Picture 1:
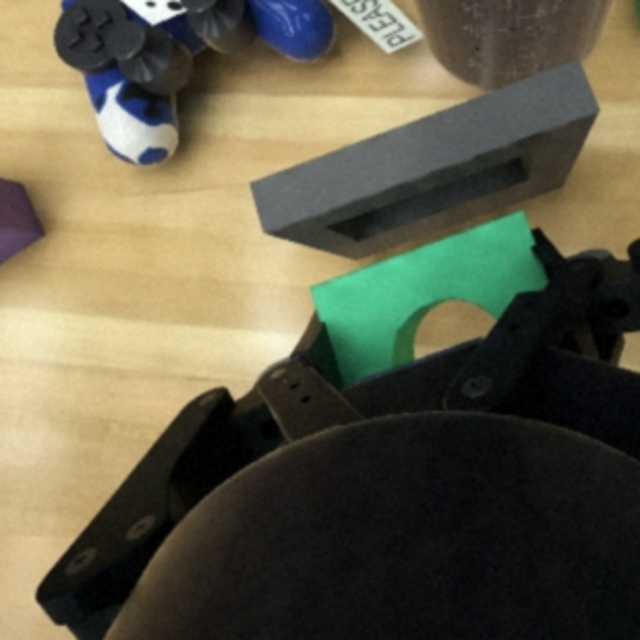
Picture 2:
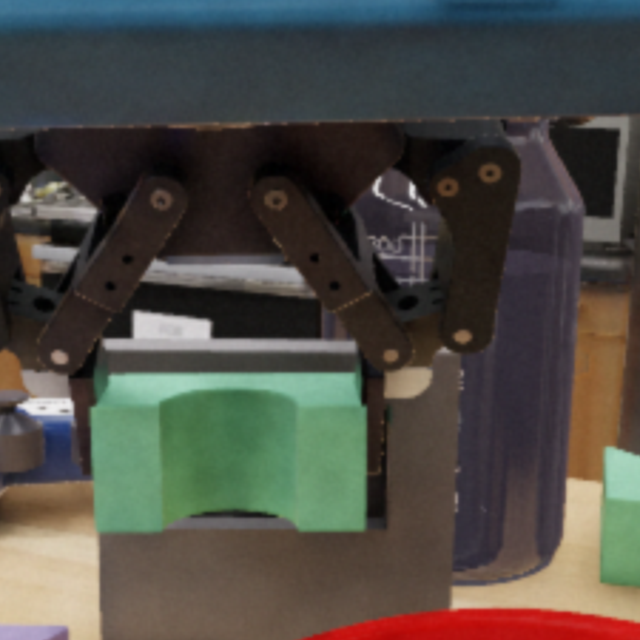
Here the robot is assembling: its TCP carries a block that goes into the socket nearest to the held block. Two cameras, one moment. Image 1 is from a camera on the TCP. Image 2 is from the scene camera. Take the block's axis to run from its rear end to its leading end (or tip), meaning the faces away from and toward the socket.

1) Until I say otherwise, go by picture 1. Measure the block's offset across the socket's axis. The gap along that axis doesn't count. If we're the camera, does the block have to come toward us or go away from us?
away from us
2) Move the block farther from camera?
Yes
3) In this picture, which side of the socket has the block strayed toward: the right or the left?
It has strayed toward the left.
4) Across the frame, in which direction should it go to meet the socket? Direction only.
right
